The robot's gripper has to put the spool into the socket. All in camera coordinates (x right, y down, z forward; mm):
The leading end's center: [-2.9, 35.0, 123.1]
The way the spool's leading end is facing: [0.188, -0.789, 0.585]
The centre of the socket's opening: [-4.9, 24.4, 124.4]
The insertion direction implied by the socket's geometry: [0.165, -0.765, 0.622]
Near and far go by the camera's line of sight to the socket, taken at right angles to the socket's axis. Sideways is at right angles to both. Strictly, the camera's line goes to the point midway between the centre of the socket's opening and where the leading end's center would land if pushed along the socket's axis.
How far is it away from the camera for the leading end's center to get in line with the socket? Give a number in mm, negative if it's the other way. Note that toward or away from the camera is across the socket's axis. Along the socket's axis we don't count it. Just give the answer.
-5
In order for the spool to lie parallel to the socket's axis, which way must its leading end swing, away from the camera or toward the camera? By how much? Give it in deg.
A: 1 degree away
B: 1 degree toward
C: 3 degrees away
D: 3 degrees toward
C
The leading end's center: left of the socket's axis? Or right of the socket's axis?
right
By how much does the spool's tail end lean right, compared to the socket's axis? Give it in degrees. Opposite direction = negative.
-1
